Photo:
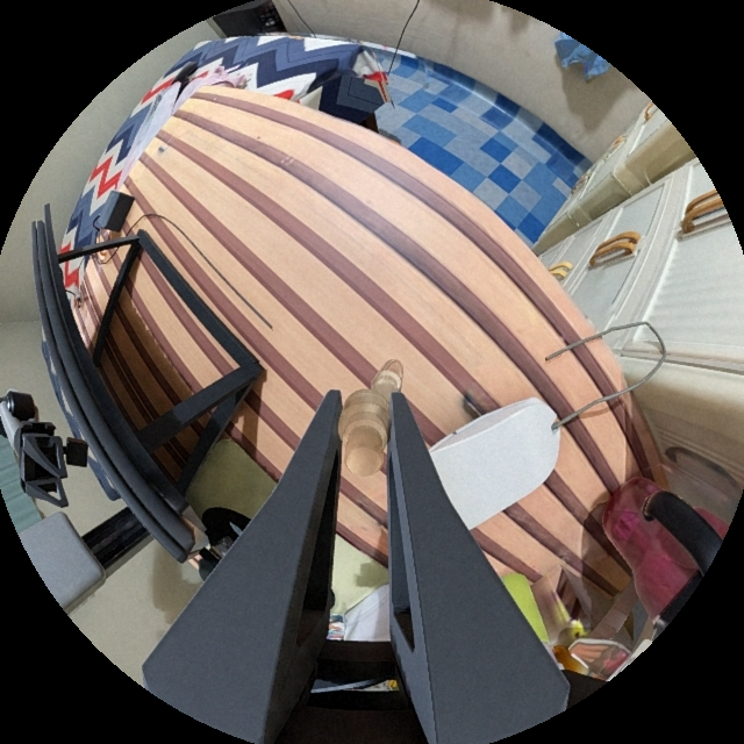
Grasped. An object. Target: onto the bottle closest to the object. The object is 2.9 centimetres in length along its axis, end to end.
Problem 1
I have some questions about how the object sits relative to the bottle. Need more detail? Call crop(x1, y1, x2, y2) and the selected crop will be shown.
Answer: crop(300, 330, 460, 490)
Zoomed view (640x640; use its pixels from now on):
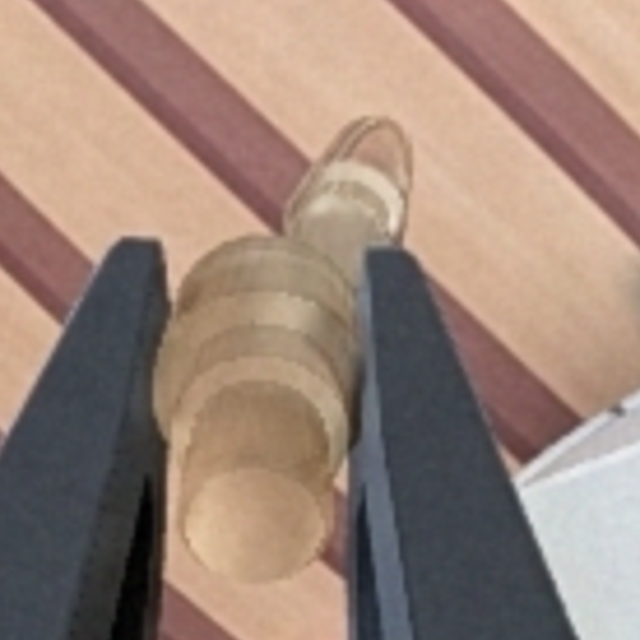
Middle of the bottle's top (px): (336,244)
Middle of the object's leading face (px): (265,323)
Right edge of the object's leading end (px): (359,322)
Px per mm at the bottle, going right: 9.5
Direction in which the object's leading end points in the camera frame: [0.00, -0.21, 0.98]
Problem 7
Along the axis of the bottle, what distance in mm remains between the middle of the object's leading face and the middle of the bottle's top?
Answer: Can't tell exactly from nearly end-on: about 27 to 39 mm. A look from the side would settle it.
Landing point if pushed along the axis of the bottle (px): (316,233)
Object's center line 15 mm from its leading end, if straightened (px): (226,392)
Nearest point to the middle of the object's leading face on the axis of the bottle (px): (294,338)
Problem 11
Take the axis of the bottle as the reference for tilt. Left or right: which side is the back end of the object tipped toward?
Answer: Right
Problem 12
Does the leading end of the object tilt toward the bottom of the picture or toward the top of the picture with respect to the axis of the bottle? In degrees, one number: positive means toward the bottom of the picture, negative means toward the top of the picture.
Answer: -4.0
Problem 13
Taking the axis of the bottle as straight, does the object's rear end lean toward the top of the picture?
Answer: No
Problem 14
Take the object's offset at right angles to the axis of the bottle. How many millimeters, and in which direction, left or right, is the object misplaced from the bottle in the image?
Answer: 2.2 mm, left
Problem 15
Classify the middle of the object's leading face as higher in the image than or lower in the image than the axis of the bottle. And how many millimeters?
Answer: Higher, 1.1 mm
